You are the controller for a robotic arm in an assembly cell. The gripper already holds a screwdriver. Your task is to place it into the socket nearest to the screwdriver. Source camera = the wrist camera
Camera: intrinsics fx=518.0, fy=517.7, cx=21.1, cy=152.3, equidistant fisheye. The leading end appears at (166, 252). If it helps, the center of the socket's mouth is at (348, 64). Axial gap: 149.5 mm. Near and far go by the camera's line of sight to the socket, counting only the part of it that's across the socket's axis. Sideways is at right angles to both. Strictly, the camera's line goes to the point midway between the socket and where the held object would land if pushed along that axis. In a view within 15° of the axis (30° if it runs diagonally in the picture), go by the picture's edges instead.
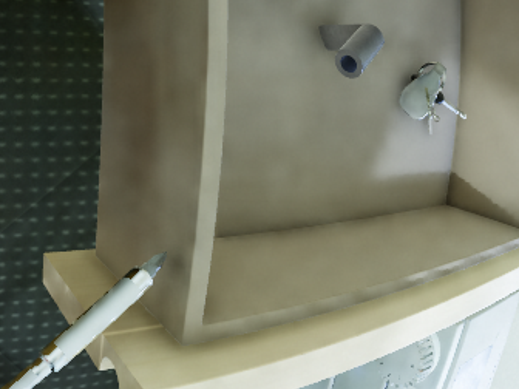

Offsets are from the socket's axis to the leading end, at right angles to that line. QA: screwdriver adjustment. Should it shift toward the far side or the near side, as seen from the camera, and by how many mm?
Near side, 2.0 mm

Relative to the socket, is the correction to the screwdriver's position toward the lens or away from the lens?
Toward the lens

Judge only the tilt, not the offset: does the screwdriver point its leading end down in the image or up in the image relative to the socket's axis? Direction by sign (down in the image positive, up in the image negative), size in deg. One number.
-1

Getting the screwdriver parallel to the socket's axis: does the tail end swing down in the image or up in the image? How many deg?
Up, 1°

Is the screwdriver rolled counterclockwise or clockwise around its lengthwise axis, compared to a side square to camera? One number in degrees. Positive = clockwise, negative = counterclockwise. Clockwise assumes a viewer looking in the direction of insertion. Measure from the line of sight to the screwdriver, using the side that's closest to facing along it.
-16
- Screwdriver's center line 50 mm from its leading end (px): (69, 343)
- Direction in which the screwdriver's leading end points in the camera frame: [0.76, -0.57, 0.31]
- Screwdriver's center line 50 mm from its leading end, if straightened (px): (66, 340)
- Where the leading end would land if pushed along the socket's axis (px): (346, 66)
